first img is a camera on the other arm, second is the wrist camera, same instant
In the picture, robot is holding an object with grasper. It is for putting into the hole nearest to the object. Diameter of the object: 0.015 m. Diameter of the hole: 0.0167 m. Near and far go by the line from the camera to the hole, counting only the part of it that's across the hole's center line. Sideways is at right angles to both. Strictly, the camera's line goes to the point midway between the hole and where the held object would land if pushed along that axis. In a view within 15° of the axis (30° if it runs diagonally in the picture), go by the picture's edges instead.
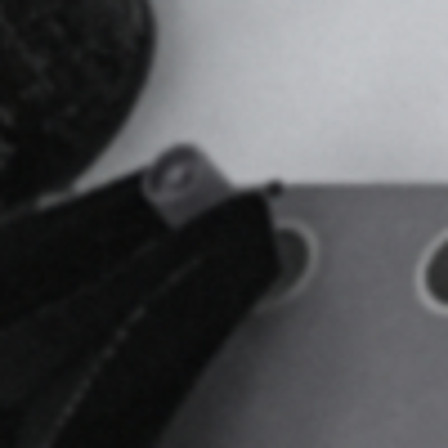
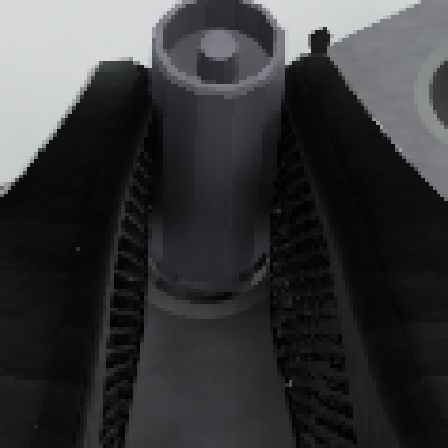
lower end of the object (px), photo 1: (253, 264)
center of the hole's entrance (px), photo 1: (271, 265)
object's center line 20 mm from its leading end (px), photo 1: (210, 215)
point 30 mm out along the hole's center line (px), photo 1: (203, 193)
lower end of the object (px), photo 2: (208, 238)
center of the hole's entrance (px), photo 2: (204, 241)
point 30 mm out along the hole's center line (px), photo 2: (208, 99)
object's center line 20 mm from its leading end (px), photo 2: (213, 141)
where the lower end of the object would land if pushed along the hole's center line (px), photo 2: (207, 258)
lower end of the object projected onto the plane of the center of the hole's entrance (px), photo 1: (264, 275)

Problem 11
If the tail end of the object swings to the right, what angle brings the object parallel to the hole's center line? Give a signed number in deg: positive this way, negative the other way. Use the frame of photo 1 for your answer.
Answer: -2

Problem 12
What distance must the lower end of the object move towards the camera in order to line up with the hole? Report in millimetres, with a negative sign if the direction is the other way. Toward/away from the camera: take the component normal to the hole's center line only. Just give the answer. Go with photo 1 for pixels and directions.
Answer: -0.6

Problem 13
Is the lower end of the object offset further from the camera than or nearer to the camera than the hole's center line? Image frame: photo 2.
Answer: nearer
